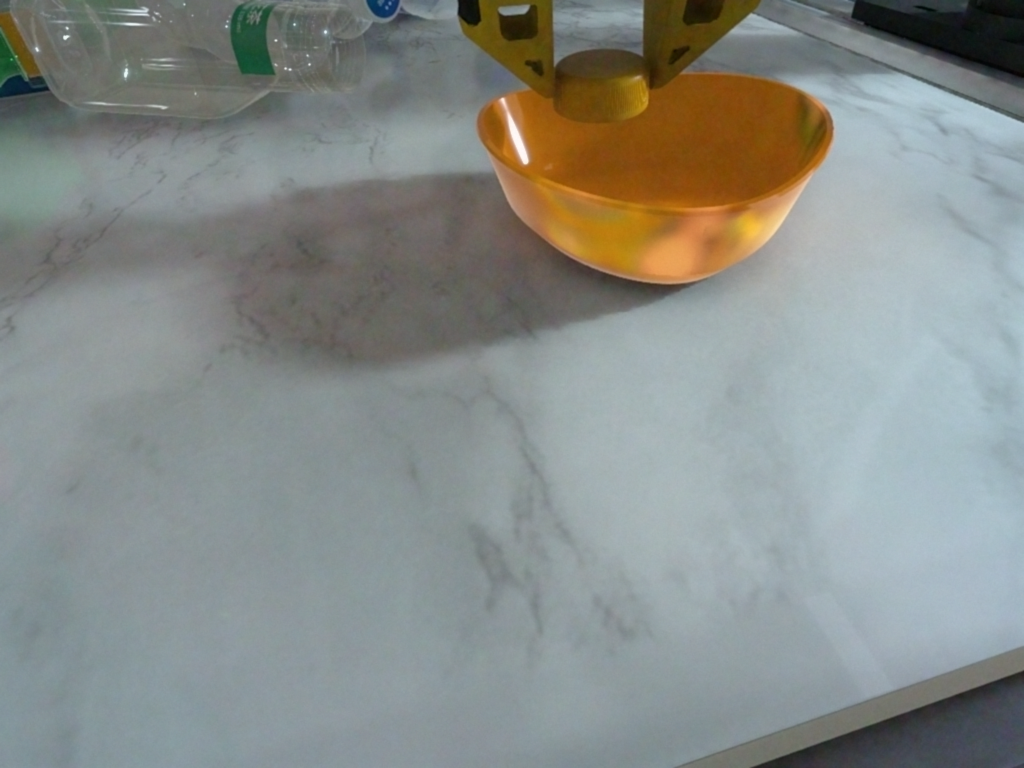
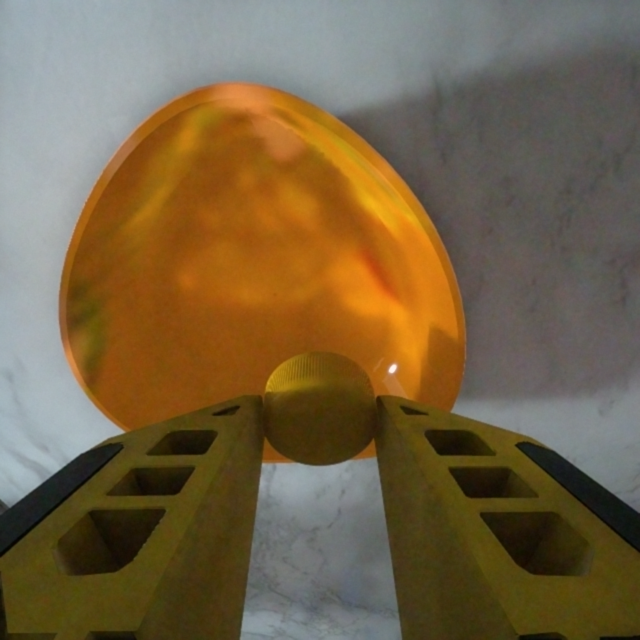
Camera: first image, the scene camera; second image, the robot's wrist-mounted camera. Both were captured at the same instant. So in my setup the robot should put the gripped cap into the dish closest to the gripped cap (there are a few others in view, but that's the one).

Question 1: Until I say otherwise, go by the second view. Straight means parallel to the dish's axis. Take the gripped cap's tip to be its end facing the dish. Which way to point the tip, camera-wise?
Toward the camera.
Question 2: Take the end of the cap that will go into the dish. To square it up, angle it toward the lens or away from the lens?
Toward the lens
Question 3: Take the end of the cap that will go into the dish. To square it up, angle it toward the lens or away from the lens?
Toward the lens
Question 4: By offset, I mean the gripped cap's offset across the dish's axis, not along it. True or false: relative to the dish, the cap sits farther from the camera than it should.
True
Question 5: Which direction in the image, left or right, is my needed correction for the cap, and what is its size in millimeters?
Left, 13.9 mm
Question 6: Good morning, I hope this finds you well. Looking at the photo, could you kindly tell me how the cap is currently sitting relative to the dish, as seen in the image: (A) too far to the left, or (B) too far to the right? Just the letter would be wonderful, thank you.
B
